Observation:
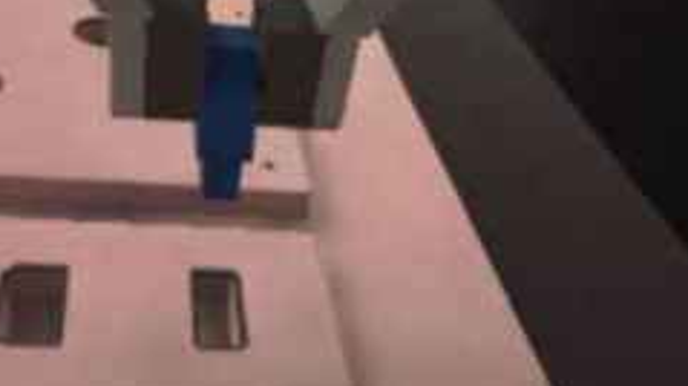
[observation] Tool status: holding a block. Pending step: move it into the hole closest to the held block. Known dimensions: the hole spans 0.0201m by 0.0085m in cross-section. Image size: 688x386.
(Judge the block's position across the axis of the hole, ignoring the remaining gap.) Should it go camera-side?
Yes.
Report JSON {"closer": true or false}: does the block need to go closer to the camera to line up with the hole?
{"closer": true}
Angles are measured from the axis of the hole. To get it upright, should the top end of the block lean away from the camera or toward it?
toward
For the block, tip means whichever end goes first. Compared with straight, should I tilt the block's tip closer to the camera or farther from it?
Farther from the camera.
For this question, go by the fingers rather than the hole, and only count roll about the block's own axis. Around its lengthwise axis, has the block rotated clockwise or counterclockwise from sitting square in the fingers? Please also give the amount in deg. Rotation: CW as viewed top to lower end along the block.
1° counterclockwise
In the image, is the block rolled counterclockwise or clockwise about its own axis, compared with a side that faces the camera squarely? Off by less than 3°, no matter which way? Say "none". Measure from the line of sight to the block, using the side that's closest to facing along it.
counterclockwise
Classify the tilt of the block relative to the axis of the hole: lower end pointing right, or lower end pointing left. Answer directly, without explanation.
right
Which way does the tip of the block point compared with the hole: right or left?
Right
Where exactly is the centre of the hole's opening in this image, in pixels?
(217, 307)
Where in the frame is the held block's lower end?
(216, 172)
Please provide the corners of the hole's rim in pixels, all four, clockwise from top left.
(194, 272), (233, 273), (242, 345), (199, 344)
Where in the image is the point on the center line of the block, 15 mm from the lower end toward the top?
(223, 97)
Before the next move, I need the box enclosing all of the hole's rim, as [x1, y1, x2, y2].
[194, 272, 242, 345]
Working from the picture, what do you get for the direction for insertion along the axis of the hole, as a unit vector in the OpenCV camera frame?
[-0.17, 0.72, 0.68]
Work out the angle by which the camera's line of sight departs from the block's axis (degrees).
58
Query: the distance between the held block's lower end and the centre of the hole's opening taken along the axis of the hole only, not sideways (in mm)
30
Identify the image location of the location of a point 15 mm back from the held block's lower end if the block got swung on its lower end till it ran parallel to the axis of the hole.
(225, 100)
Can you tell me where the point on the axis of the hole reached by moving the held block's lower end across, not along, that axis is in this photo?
(236, 192)
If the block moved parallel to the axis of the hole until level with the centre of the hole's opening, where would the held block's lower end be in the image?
(200, 286)
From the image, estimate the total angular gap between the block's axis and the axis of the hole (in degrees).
5
